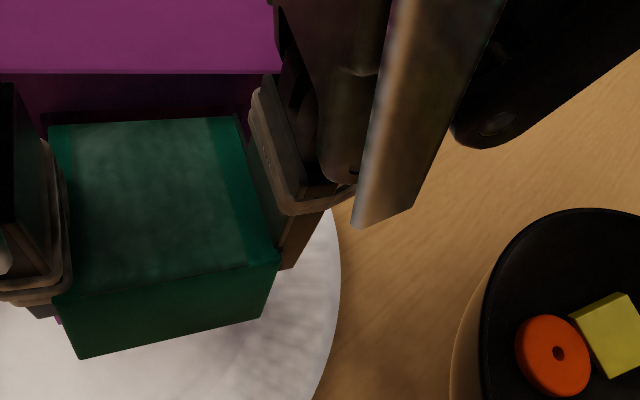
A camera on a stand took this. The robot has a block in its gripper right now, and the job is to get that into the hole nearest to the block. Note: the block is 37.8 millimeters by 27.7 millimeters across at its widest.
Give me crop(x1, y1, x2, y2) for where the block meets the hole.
crop(0, 0, 360, 360)
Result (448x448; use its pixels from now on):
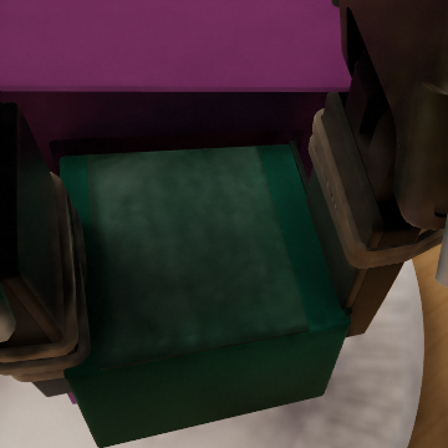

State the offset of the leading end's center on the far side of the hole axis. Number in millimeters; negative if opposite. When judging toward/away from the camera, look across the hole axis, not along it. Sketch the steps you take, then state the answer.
Leading end at [187, 198], hole at [187, 190]
Gap along the axis ≈ 3.6 mm
Pushed straight in, it lands at [185, 183]
Its miss has a component of 7.7 px to the near side
Scale that way ≈ 3.31 px/mm
Offset = 7.7 / 3.31 = 2.3 mm
Answer: -2.3

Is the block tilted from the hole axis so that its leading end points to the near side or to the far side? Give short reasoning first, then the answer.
Leading end at [187, 198]
30 mm back along its center line: [213, 337]
If it were straight, that would be at [213, 342]
The difference has a component of 5.0 px to the near side
At about 2.54 px/mm, that's 5.0 / 2.54 = 2.0 mm
Its tail end leans asin(2.0 / 30) = 4° that way, so its leading end points to the far side
Answer: far side

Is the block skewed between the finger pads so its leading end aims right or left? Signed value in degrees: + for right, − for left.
0

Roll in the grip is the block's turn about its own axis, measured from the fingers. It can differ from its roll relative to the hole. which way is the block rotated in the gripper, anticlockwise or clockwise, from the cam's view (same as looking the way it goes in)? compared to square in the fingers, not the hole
clockwise

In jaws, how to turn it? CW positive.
-2°

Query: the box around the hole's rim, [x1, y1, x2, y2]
[45, 130, 304, 248]

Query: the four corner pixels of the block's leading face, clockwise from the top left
[55, 149], [294, 138], [281, 232], [87, 254]

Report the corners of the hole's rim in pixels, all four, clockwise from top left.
[45, 136], [304, 130], [283, 227], [78, 248]

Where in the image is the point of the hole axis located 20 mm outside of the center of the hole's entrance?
[202, 278]

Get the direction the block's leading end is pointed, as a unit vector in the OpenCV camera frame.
[-0.33, -0.79, 0.52]
